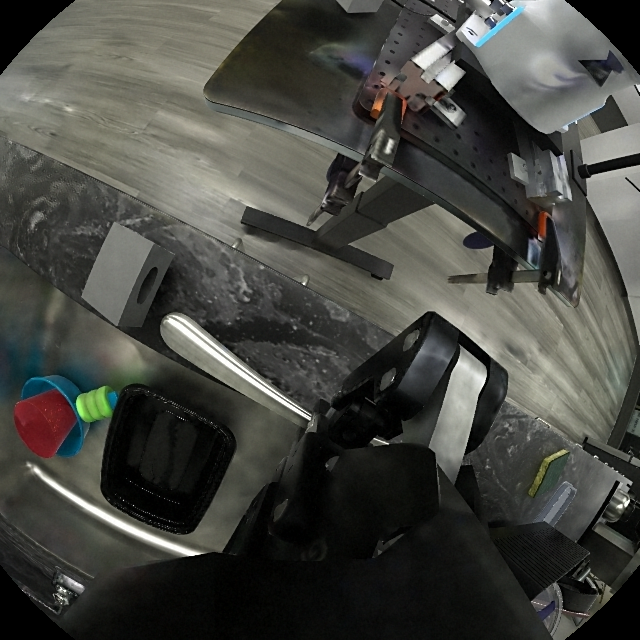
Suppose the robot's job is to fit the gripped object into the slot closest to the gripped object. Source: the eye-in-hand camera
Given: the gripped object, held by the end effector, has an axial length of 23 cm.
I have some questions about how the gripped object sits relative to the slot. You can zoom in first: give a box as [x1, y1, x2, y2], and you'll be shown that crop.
[80, 230, 280, 430]
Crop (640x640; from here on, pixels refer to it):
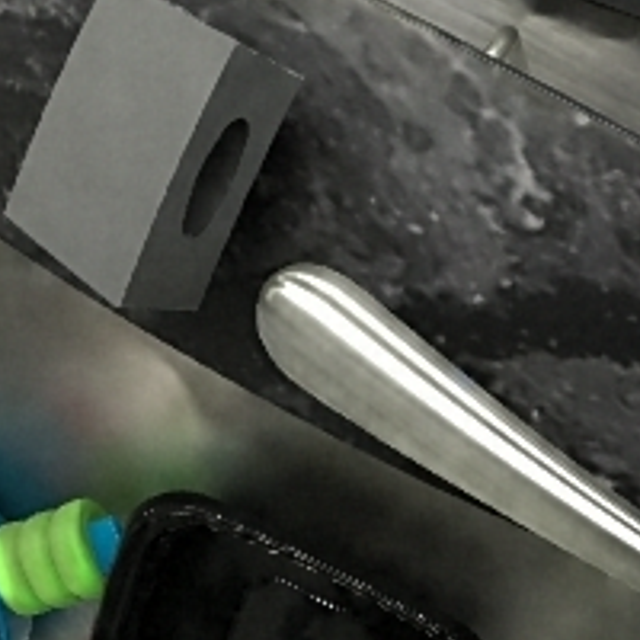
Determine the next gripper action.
Tilt the gripped object's rear end 5 degrees toward the top of the picture and 7 degrees toward the viewer, pivoting on its leading end. Move the gripped object 11 mm toward the top of the picture and 11 mm toward the viewer. Then push it straight in.
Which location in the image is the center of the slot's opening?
(215, 178)
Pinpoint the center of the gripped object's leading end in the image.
(264, 286)
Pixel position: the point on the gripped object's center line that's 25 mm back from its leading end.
(372, 369)
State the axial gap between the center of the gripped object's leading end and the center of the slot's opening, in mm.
13
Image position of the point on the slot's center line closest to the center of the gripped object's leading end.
(267, 211)
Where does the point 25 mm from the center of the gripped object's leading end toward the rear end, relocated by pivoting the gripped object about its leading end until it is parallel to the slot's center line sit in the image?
(374, 355)
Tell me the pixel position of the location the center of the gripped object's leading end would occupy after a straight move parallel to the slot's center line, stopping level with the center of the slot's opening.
(214, 253)
